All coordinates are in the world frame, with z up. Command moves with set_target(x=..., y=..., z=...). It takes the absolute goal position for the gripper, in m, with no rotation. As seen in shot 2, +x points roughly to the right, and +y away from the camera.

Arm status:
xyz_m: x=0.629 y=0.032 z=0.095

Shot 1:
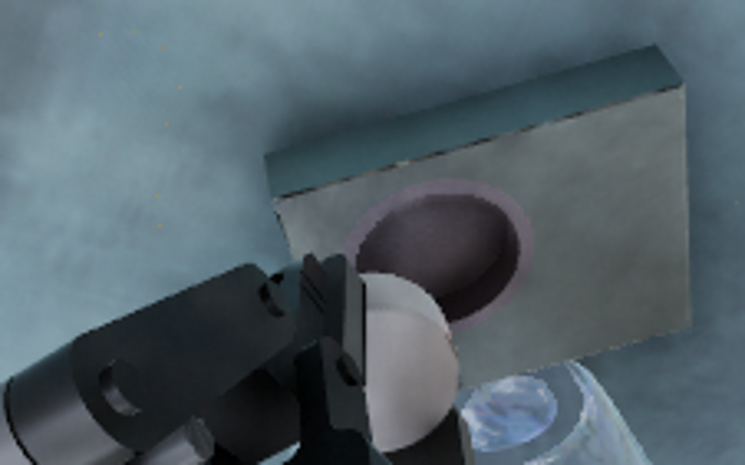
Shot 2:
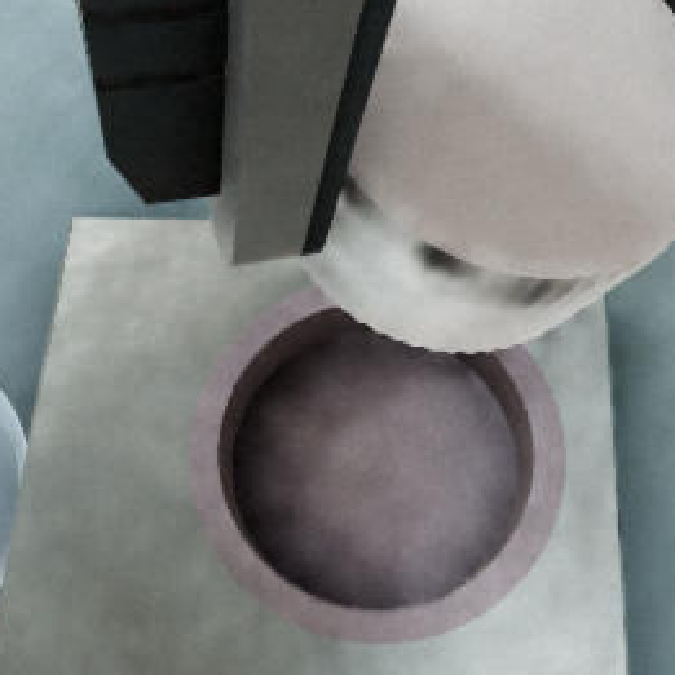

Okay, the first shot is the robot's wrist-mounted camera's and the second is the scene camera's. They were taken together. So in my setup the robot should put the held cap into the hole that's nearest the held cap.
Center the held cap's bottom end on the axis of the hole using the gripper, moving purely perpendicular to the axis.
set_target(x=0.624, y=0.014, z=0.095)

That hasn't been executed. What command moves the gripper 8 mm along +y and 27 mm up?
set_target(x=0.629, y=0.040, z=0.122)
